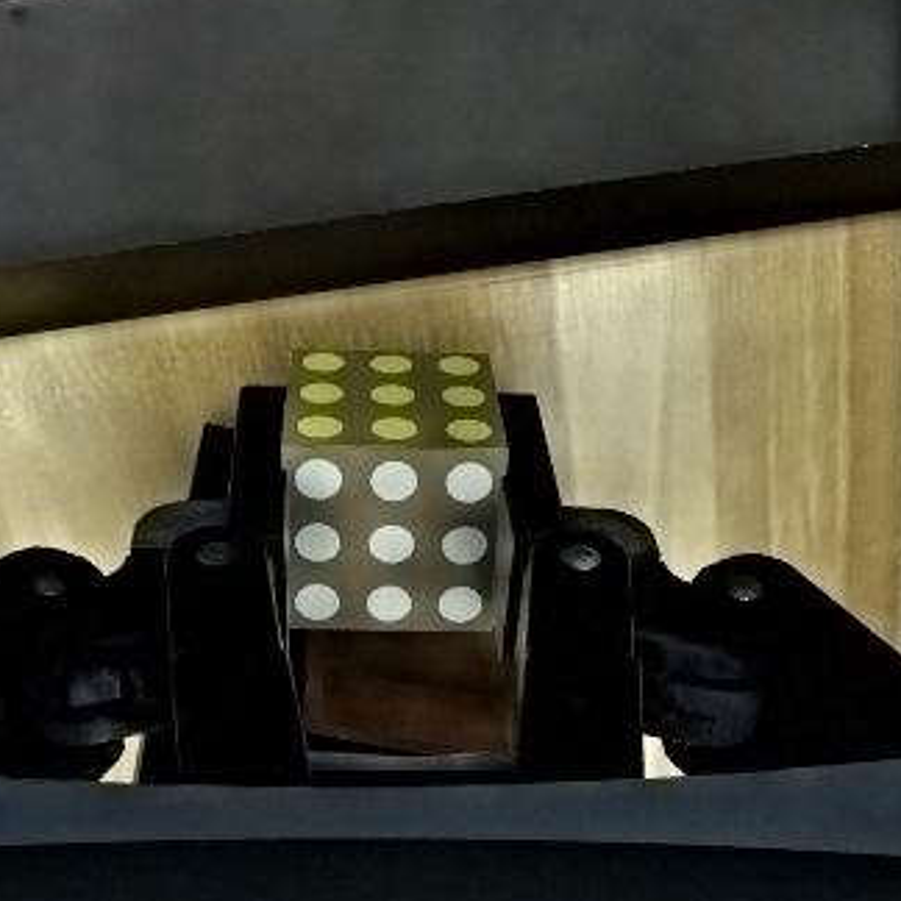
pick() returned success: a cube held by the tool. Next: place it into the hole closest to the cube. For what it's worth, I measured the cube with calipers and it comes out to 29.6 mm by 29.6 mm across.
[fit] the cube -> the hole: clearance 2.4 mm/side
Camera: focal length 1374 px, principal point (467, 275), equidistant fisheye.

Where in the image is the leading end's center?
(385, 573)

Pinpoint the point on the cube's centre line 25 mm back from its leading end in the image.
(391, 424)

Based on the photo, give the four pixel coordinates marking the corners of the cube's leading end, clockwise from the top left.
(289, 518), (478, 522), (494, 633), (280, 630)

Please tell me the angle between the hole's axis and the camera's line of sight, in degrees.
53 deg

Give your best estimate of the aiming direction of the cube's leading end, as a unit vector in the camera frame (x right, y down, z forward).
[-0.06, 0.93, 0.37]

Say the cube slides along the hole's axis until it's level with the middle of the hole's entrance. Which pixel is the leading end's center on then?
(368, 627)

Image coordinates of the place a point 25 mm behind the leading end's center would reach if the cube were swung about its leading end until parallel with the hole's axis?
(431, 430)

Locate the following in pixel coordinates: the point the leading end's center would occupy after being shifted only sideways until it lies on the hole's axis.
(456, 613)

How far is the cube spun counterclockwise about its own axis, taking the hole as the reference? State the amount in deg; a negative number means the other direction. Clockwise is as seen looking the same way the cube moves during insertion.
0

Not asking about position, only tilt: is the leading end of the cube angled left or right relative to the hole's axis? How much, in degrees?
right, 13 deg

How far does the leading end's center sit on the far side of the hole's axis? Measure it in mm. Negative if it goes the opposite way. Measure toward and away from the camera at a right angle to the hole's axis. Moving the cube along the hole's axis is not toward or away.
4.0

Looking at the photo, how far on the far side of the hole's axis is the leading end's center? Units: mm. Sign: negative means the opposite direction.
4.0
